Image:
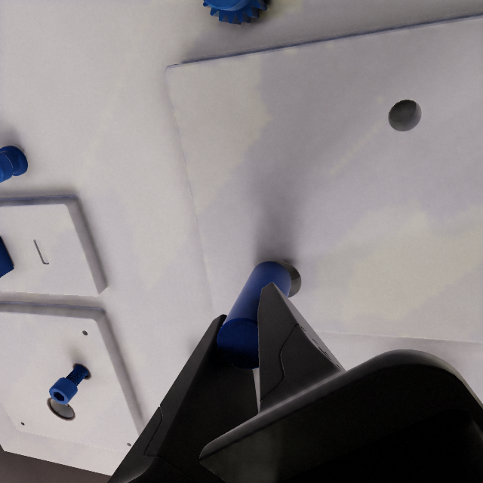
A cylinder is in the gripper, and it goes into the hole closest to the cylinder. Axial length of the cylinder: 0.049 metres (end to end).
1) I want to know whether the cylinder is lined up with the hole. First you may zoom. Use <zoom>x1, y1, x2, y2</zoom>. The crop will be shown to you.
<zoom>190, 210, 400, 420</zoom>
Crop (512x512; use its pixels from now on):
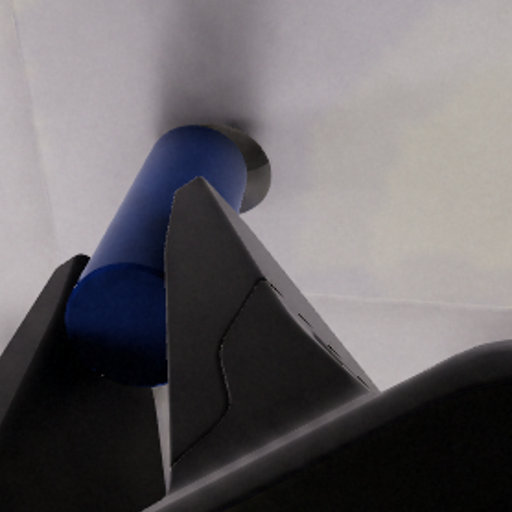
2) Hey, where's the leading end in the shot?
[197, 170]
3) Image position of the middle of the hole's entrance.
[217, 171]
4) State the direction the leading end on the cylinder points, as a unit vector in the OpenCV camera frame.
[0.22, -0.26, 0.94]
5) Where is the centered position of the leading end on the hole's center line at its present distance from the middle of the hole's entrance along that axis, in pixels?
[214, 179]
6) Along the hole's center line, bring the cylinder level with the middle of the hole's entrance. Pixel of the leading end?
[200, 162]
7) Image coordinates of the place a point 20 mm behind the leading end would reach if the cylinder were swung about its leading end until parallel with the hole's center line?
[166, 245]
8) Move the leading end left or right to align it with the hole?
right
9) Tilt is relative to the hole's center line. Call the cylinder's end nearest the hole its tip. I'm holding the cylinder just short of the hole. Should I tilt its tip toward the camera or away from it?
Toward the camera.
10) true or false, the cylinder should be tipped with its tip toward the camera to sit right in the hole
true
